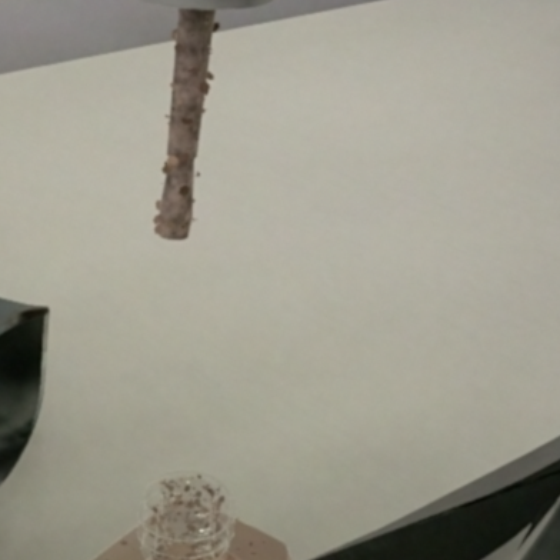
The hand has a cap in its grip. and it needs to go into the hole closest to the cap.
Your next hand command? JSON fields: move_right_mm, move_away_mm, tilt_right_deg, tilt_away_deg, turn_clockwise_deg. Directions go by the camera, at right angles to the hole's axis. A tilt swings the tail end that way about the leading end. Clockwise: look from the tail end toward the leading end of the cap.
{"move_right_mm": 3.7, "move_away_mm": 4.0, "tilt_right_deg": -3, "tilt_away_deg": -3, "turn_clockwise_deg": 0}
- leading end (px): [170, 240]
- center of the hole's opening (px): [188, 491]
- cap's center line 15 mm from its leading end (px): [185, 99]
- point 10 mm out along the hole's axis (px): [193, 421]
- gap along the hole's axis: 3.5 cm
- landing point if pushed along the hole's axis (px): [156, 507]
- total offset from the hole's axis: 0.5 cm
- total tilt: 4°
